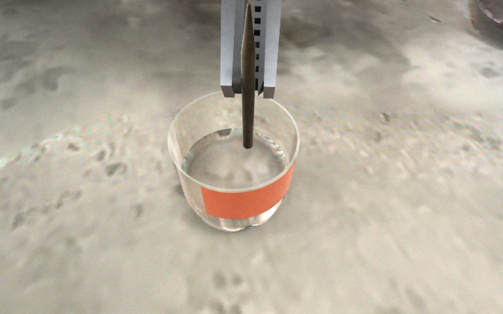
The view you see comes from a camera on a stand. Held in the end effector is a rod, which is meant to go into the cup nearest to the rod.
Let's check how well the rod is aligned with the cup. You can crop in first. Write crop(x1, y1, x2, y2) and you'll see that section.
crop(120, 4, 430, 314)
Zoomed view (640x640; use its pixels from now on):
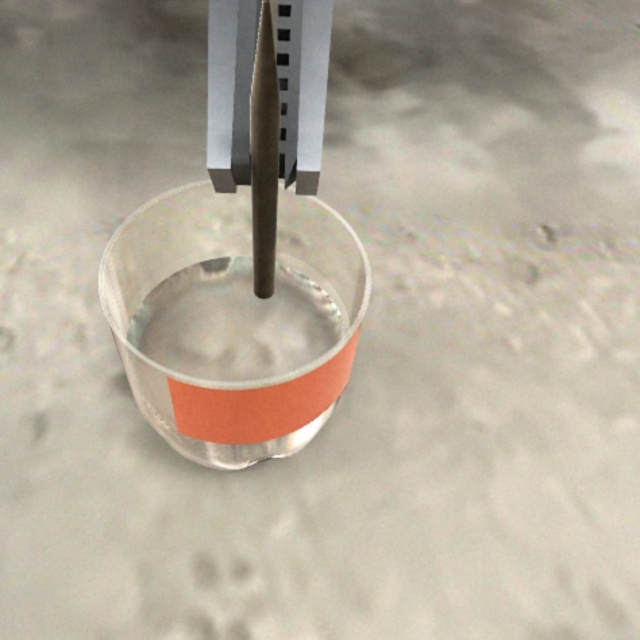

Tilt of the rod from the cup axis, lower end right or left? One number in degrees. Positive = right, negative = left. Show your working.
Lower end at x=263, y=290
50 mm back along its center line: x=264, y=109
If it were straight, that would be at x=269, y=77
The difference has a component of 5.8 px left
At about 6.96 px/mm, that's 5.8 / 6.96 = 0.8 mm
Its back end leans asin(0.8 / 50) = 1° that way, so its lower end points right
Final answer: +1

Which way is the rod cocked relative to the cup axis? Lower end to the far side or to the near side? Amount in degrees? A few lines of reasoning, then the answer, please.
Lower end at x=263, y=290
50 mm back along its center line: x=264, y=109
If it were straight, that would be at x=269, y=77
The difference has a component of 29.5 px to the near side
At about 4.16 px/mm, that's 29.5 / 4.16 = 7.1 mm
Its back end leans asin(7.1 / 50) = 8° that way, so its lower end points to the far side
Final answer: far side, 8°

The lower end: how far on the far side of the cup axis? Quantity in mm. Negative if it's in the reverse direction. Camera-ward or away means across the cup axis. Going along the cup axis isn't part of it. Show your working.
Lower end at x=263, y=290, cup at x=235, y=267
Gap along the axis ≈ 1.5 mm
Pushed straight in, it lands at x=263, y=295
Its miss has a component of 27.3 px to the near side
Scale that way ≈ 3.6 px/mm
Offset = 27.3 / 3.6 = 7.6 mm
Final answer: -7.6
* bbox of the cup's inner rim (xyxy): [103, 179, 365, 380]
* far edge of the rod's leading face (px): x=263, y=281
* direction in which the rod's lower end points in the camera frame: [-0.01, 0.48, 0.88]
